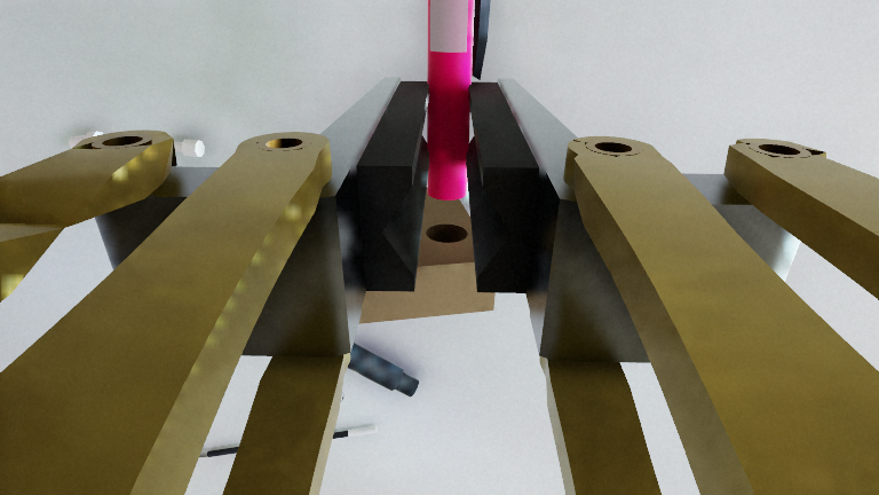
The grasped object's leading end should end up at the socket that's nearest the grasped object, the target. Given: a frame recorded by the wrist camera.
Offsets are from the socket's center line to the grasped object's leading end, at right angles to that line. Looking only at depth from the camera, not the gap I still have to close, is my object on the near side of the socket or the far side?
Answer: It's on the near side.
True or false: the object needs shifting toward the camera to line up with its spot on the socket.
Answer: False
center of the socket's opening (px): x=446, y=233
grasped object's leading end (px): x=447, y=193
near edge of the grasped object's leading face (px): x=446, y=200
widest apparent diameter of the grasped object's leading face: 39 px
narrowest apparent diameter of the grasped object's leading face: 14 px
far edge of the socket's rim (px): x=447, y=224
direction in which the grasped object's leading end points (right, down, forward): [-0.01, 0.89, 0.46]
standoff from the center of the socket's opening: 14.5 mm
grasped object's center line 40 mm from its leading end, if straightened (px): x=452, y=36
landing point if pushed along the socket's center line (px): x=445, y=239
